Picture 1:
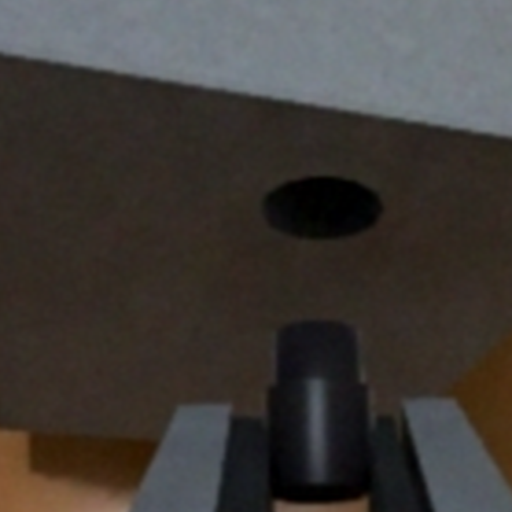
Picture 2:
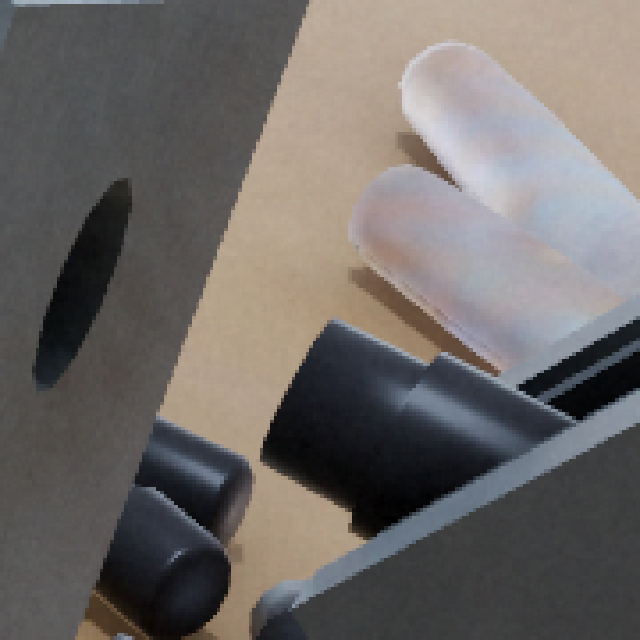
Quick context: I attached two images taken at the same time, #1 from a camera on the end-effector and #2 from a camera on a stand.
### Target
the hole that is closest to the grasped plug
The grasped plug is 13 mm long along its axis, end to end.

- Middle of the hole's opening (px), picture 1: (321, 210)
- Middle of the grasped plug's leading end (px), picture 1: (316, 333)
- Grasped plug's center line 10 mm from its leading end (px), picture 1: (319, 465)
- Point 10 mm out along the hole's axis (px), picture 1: (323, 332)
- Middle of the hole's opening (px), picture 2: (83, 285)
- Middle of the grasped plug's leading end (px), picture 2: (297, 389)
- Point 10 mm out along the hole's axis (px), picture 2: (307, 376)
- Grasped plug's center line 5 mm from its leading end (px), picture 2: (407, 447)
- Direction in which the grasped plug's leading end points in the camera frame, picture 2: [-0.88, -0.45, 0.16]
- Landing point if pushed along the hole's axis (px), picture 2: (75, 299)
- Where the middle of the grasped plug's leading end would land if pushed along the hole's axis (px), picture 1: (315, 213)
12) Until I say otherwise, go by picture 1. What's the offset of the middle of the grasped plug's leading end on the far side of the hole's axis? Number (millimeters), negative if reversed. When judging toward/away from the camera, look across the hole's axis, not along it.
+0.5
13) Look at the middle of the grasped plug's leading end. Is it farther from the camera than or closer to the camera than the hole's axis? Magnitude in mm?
0.5 mm farther
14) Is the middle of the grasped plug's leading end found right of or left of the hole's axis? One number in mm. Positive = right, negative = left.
-0.5
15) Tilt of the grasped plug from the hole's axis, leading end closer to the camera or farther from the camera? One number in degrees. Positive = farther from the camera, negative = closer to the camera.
-6
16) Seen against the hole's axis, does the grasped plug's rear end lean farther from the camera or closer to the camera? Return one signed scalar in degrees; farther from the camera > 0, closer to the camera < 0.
+6
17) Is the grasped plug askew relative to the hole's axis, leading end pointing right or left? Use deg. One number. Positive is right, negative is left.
0
